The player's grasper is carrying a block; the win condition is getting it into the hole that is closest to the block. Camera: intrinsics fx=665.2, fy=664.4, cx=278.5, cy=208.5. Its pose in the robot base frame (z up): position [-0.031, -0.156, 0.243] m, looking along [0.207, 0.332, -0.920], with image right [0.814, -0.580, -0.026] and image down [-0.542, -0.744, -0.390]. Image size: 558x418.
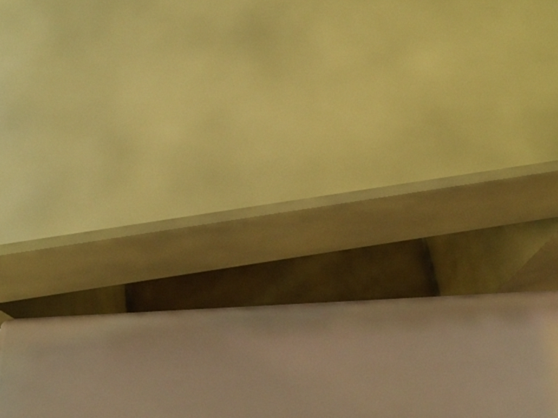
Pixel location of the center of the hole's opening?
(290, 326)

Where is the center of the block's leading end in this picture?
(288, 357)

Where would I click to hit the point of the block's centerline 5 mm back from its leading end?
(290, 393)

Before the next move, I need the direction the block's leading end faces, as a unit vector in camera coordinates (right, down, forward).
[-0.05, -0.92, 0.39]

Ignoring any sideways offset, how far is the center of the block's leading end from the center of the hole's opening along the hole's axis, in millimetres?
4.7 mm

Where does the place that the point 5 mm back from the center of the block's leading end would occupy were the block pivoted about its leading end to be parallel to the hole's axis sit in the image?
(294, 393)

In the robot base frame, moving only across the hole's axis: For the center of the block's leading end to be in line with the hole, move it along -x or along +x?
+x

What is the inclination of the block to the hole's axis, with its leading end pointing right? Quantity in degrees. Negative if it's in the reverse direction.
6.0

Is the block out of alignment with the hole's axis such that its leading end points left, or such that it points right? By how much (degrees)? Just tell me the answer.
6.0 degrees right

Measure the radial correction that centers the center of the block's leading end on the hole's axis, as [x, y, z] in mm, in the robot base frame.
[0.9, -0.4, -1.7]

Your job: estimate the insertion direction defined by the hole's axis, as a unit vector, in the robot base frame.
[0.45, 0.89, 0.00]

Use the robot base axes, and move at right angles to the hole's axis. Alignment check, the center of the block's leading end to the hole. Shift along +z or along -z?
-z

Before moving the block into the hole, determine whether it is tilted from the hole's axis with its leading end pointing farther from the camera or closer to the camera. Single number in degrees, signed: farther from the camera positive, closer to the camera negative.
0.3
